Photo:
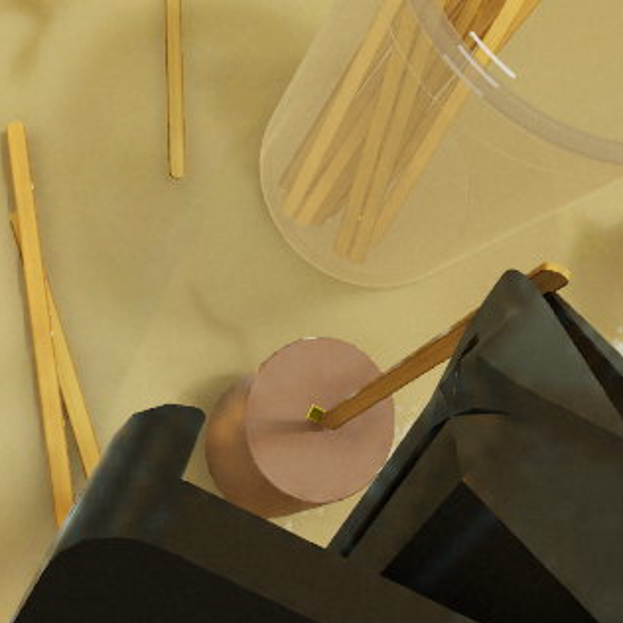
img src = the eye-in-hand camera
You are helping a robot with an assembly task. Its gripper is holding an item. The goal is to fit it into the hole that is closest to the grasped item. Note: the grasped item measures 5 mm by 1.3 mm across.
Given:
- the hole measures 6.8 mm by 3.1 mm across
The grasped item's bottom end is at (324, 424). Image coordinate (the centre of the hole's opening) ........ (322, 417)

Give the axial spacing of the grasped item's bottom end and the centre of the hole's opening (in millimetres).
0
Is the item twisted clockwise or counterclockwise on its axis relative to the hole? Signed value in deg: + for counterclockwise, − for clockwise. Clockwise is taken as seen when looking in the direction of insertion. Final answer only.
-1.1
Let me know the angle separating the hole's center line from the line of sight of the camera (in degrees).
19.3
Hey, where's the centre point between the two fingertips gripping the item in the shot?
(513, 308)
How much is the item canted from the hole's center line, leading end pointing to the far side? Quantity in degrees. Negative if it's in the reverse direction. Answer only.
0.6
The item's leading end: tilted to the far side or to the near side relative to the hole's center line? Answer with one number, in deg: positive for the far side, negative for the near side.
0.6
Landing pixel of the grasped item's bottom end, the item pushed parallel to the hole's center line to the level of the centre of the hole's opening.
(324, 424)
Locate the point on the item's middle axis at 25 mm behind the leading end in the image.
(354, 405)
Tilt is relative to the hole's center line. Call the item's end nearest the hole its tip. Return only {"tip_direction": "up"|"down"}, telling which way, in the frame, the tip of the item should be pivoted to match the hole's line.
{"tip_direction": "up"}
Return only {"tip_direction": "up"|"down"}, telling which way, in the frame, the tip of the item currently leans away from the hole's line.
{"tip_direction": "down"}
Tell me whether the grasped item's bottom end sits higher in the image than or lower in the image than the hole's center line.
lower
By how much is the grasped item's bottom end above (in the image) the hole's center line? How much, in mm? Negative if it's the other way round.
-2
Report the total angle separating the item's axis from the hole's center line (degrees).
2.5
